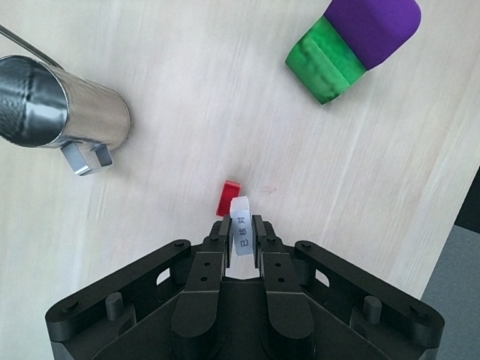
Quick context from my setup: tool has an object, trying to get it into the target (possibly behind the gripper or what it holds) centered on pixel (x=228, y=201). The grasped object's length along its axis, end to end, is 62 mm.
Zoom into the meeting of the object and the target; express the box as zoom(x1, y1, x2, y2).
zoom(210, 150, 310, 250)
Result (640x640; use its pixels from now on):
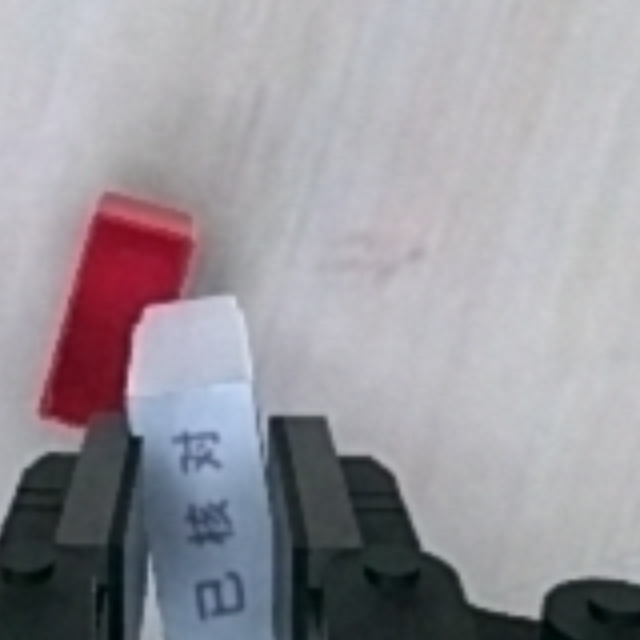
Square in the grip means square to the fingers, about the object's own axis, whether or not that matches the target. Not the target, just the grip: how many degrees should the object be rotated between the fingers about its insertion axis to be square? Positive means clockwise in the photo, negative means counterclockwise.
9.0°
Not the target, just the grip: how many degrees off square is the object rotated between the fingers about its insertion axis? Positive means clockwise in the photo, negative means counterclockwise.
-9.0°
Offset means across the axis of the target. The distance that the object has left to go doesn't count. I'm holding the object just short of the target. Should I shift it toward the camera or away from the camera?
I should shift it toward the camera.
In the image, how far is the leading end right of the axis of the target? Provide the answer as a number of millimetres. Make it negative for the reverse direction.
15.5
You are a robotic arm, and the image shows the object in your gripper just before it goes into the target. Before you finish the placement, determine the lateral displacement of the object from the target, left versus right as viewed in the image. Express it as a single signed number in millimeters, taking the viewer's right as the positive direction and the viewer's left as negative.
+15.5 mm
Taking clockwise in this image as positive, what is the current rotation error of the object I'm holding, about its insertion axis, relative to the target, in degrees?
-24.8°
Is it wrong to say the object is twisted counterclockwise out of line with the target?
No
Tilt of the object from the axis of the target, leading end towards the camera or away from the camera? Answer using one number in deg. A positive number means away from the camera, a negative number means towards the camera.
5.3
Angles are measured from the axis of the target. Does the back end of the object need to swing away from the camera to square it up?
Yes
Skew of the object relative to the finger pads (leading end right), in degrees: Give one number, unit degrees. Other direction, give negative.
-0.8
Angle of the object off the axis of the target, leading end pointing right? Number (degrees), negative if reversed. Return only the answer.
0.7
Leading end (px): (204, 404)
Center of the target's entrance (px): (115, 329)
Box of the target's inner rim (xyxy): [42, 216, 189, 438]
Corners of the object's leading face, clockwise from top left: (142, 307), (234, 293), (265, 500), (175, 514)
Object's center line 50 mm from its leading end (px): (208, 499)
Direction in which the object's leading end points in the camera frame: [0.00, -0.07, 1.00]
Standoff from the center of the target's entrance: 7.9 mm
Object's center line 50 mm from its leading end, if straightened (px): (210, 535)
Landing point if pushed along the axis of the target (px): (203, 389)
